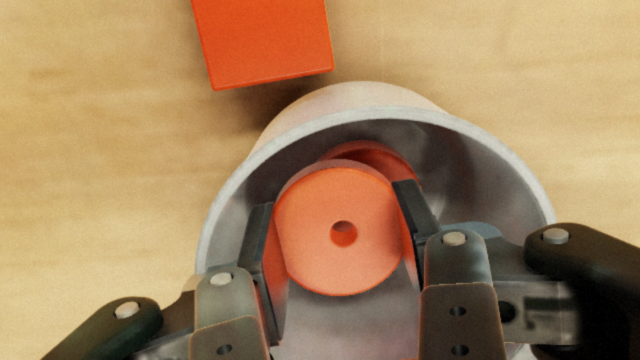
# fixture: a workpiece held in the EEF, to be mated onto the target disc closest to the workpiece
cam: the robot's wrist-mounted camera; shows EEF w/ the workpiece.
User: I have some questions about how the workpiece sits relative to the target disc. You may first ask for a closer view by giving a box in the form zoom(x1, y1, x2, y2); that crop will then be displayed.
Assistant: zoom(140, 30, 470, 360)
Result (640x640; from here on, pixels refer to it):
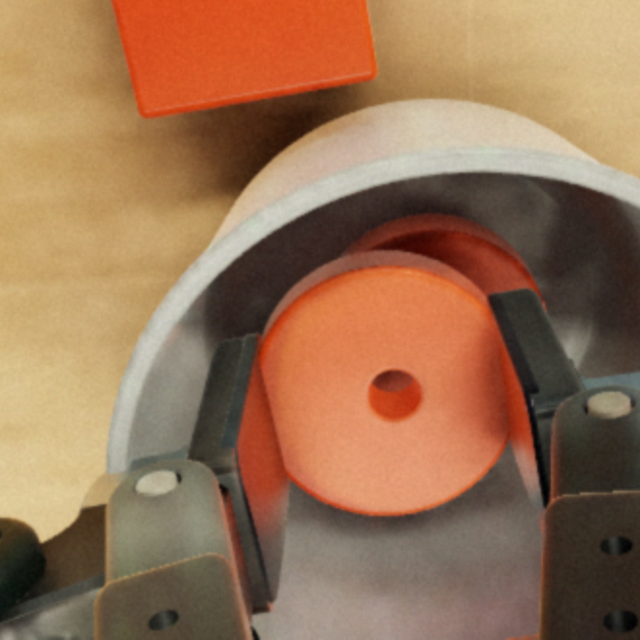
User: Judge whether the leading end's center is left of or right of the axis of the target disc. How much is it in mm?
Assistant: 8.1 mm left
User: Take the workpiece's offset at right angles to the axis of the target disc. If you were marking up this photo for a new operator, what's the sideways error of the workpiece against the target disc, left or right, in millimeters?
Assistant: Left, 8.1 mm
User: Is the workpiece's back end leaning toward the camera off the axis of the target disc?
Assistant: Yes
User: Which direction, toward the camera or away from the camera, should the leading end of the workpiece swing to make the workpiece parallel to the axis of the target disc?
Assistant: Toward
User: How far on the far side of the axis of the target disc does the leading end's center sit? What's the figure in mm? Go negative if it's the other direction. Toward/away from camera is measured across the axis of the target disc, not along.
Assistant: -3.4
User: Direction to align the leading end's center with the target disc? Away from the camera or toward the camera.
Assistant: Away
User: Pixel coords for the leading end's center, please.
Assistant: (384, 371)
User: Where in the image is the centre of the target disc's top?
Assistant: (432, 342)
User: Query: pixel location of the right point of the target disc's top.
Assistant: (550, 323)
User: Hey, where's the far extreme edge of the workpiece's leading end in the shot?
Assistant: (403, 484)
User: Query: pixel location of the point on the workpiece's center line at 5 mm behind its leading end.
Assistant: (385, 383)
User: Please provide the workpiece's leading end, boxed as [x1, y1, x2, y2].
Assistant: [257, 249, 510, 485]
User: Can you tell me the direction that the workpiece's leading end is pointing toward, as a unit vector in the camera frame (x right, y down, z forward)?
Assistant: [0.00, -0.29, 0.96]
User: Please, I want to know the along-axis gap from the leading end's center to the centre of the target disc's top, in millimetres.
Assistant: 14.2
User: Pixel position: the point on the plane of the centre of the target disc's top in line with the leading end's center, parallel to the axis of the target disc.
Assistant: (379, 331)
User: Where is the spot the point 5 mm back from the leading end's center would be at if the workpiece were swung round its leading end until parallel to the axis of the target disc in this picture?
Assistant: (385, 386)
